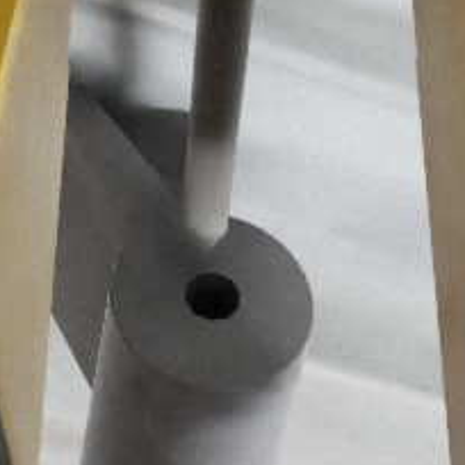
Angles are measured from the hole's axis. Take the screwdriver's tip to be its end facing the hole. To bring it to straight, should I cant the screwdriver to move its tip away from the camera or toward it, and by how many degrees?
Tip toward the camera, 16°
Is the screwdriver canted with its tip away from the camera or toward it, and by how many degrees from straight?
Tip away from the camera, 16°
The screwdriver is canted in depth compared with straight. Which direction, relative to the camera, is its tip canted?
Away from the camera
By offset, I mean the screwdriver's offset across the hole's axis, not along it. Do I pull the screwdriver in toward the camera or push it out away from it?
Pull it in toward the camera, 6 mm.
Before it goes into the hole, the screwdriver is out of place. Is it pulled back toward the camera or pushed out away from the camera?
Pushed out
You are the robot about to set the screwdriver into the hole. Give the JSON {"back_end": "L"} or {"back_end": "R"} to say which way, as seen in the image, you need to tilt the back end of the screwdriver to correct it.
{"back_end": "R"}
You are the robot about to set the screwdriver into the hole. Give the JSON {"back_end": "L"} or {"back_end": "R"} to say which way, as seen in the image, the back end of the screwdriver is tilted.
{"back_end": "L"}
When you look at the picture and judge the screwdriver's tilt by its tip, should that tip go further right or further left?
The tip should go further left.
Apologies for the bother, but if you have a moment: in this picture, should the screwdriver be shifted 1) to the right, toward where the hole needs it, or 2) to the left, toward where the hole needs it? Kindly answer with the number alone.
1
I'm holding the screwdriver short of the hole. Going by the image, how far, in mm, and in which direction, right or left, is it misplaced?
3 mm, left
